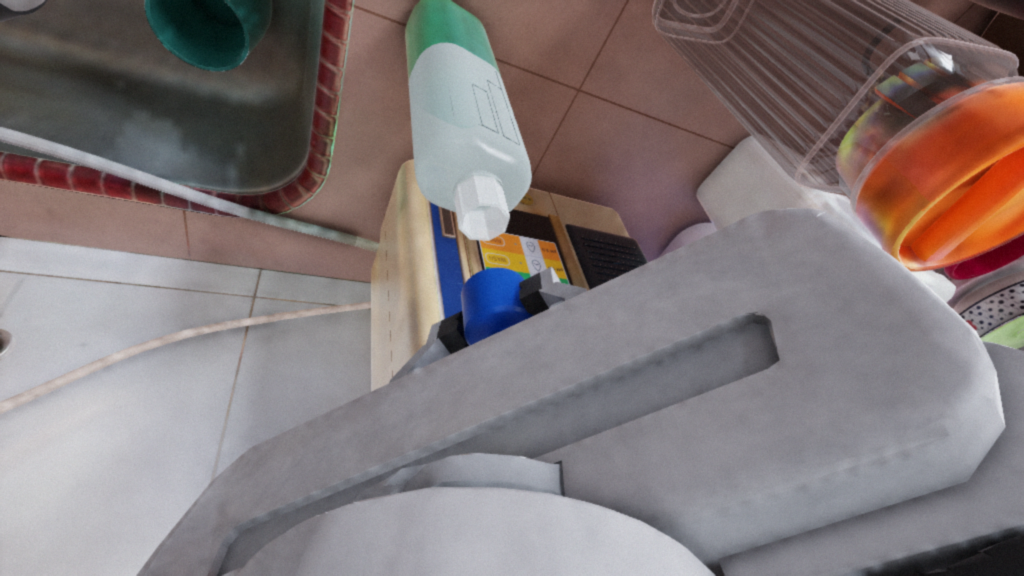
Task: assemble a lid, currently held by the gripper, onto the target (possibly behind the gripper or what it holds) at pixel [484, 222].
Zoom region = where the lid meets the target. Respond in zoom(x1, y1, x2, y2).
zoom(380, 180, 600, 400)
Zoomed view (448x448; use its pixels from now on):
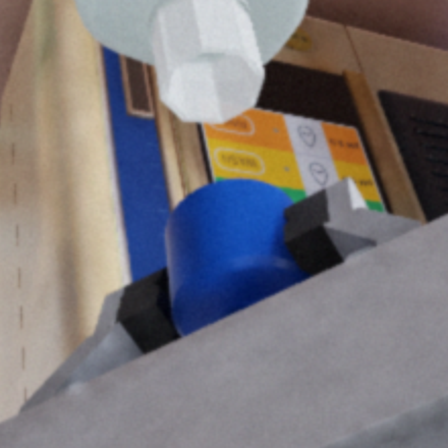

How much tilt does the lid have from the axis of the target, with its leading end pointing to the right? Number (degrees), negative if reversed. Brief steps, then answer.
Leading end at (233, 229)
20 mm back along its center line: (245, 297)
If it were straight, that would be at (248, 307)
The difference has a component of 1.8 px to the left
At about 5.06 px/mm, that's 1.8 / 5.06 = 0.4 mm
Its tail end leans asin(0.4 / 20) = 1° that way, so its leading end points to the right
=> 1

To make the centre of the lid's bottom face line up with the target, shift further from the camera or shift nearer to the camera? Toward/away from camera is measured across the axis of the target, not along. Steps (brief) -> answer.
Leading end at (233, 229), target at (212, 87)
Gap along the axis ≈ 30.2 mm
Pushed straight on, it lands at (213, 128)
Its miss has a component of 40.7 px further from the camera
Scale that way ≈ 3.16 px/mm
Offset = 40.7 / 3.16 = 12.9 mm
=> Nearer

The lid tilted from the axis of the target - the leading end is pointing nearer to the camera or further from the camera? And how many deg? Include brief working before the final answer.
If it were straight, the lid would be seen about 52° from end-on
It's seen about 43° from end-on
Its tail end leans 52 - 43 = 9° nearer to the camera, so its leading end points further from the camera
=> 9° further

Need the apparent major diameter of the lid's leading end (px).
136

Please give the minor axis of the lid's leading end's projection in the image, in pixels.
100

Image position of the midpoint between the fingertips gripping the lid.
(244, 259)

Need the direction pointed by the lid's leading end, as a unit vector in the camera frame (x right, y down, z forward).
[-0.14, -0.66, 0.74]

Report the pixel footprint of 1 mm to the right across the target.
4.5
